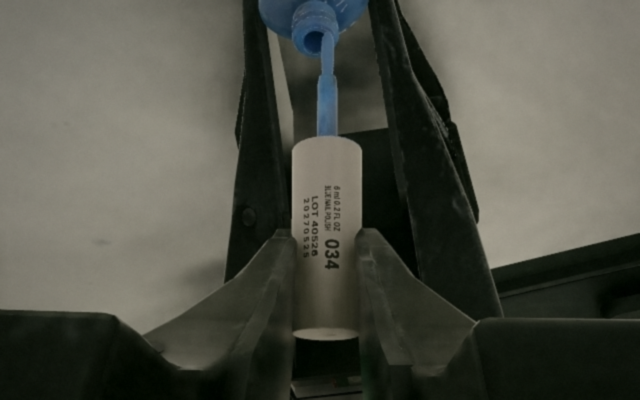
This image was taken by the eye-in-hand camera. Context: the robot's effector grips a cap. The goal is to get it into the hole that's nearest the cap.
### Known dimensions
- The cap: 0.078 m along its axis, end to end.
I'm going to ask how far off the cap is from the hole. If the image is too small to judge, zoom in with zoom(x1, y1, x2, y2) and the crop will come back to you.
zoom(260, 0, 420, 160)
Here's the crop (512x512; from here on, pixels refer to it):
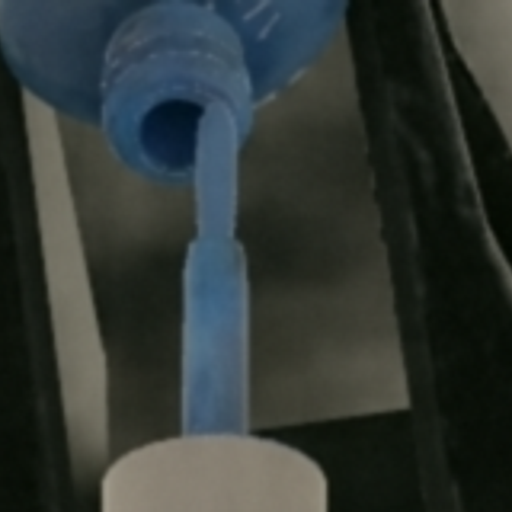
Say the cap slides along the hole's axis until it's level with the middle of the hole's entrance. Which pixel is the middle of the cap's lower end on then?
(215, 91)
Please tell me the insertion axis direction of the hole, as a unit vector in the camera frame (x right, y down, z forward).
[-0.04, -0.75, 0.66]
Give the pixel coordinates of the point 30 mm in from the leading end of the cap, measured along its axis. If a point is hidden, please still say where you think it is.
(214, 435)
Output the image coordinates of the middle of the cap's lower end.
(216, 106)
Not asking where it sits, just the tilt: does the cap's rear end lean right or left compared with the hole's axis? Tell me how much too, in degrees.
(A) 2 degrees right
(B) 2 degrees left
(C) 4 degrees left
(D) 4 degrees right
C
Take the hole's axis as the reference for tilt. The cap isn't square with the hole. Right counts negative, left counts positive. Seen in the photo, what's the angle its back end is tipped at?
4°
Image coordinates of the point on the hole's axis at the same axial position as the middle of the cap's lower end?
(179, 148)
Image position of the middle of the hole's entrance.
(178, 133)
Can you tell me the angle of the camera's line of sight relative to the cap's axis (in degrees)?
53 degrees
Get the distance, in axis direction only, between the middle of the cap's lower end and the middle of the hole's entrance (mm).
2.1 mm
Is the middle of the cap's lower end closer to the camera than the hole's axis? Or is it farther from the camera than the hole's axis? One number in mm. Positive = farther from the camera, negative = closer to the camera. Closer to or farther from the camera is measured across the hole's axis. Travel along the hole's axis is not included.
-3.7
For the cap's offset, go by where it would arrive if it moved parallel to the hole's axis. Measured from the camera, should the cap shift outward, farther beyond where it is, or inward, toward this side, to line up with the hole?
Outward
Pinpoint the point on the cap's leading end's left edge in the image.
(199, 107)
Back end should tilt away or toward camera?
toward
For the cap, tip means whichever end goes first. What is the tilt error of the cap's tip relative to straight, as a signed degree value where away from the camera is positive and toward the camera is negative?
-19°
